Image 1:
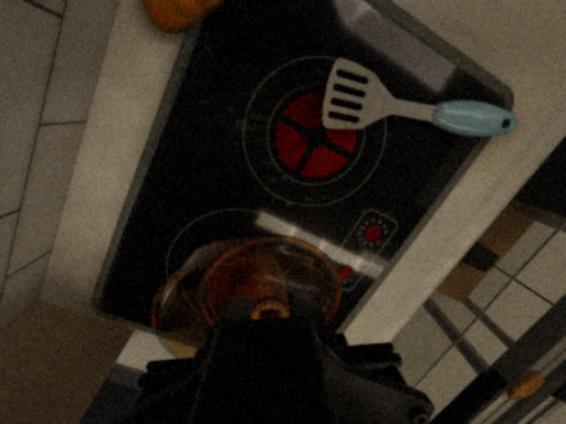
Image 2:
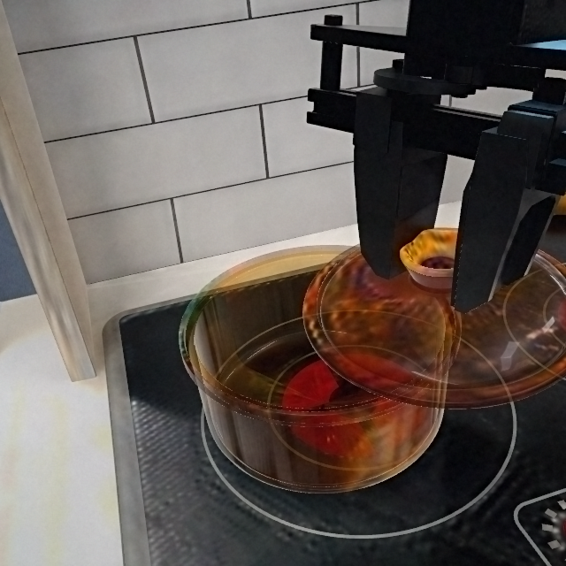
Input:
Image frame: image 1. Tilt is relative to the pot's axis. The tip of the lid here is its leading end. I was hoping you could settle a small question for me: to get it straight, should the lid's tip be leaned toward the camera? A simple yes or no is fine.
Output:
No
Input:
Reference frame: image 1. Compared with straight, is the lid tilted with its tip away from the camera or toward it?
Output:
It's tilted with its tip toward the camera.
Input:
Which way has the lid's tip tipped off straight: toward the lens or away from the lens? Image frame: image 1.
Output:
Toward the lens, by 3°.
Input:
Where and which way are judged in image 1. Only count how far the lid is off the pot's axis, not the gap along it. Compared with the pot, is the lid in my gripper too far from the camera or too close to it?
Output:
It's too close to the camera.
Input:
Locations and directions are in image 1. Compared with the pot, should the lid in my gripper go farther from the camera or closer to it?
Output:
It should go farther from the camera.
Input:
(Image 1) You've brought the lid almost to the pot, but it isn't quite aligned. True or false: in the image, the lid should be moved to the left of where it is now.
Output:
True
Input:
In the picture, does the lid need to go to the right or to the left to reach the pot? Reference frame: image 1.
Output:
It needs to go to the left.
